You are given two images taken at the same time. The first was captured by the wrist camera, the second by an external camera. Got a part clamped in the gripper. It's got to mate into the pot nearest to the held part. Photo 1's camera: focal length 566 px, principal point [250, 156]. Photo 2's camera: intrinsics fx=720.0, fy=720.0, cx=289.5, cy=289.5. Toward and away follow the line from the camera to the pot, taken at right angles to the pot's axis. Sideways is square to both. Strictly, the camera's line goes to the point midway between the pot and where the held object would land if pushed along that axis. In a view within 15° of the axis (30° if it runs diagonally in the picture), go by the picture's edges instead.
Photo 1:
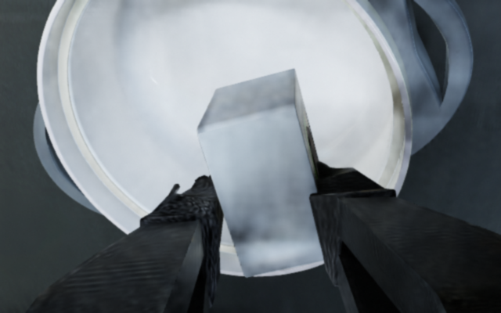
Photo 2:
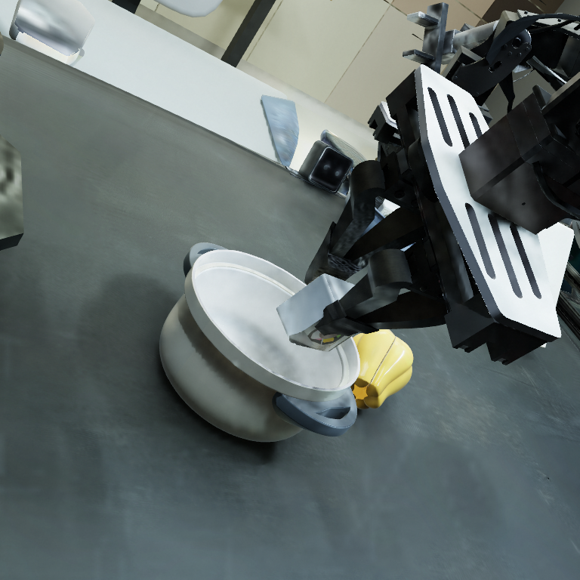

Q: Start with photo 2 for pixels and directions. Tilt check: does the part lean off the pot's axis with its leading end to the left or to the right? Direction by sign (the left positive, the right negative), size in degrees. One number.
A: 15
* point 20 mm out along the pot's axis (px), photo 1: [192, 168]
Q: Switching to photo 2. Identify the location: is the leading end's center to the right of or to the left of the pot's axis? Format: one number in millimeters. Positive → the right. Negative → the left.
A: 16
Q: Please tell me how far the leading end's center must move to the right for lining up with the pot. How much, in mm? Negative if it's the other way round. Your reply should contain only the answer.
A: -16
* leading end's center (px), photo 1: [273, 142]
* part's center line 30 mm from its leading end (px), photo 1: [269, 186]
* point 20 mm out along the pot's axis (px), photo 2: [297, 291]
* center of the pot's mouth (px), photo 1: [213, 132]
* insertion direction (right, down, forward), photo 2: [-0.54, 0.72, 0.42]
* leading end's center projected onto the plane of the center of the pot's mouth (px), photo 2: [293, 341]
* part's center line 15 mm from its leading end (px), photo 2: [321, 317]
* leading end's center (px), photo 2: [301, 331]
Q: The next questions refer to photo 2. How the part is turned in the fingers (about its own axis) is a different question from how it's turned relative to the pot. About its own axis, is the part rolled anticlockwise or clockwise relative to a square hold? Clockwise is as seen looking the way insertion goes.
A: anticlockwise
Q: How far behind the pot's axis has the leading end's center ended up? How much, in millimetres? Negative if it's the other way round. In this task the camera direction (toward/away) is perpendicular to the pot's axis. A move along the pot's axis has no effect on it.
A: -14
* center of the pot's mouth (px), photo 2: [279, 315]
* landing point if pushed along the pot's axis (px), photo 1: [279, 127]
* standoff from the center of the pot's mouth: 8 mm
